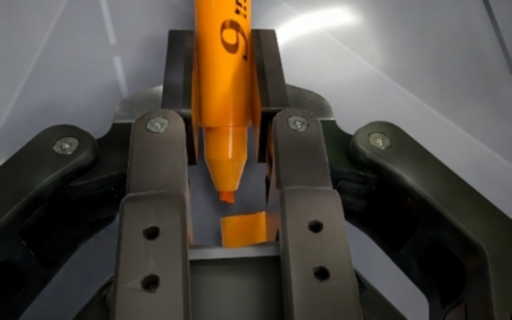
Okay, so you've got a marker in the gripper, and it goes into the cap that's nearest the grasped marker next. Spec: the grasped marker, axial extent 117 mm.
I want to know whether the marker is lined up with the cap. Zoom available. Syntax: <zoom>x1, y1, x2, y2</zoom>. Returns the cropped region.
<zoom>160, 130, 290, 260</zoom>
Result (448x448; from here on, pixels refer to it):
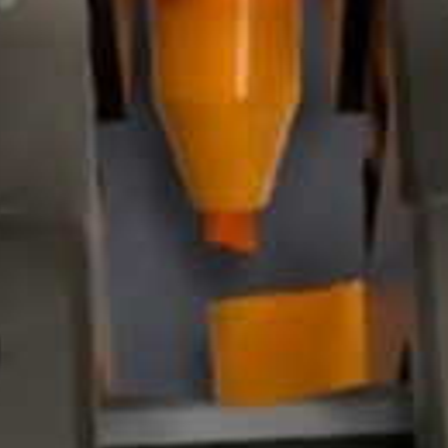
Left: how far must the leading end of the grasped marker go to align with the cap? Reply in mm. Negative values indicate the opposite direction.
-5
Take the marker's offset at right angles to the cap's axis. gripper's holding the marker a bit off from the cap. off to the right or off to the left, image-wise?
to the left
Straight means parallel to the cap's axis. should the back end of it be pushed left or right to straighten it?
left
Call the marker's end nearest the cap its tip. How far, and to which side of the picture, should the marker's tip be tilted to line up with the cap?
7° to the right
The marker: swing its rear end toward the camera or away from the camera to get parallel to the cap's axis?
away
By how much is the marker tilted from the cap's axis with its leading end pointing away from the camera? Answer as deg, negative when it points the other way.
13
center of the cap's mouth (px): (290, 292)
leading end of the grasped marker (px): (235, 256)
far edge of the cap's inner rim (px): (288, 290)
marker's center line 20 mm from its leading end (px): (230, 51)
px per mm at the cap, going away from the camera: 0.4
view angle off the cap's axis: 88 degrees
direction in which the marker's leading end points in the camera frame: [0.01, 0.99, 0.11]
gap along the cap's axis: 4 mm
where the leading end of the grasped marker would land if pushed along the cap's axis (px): (241, 299)
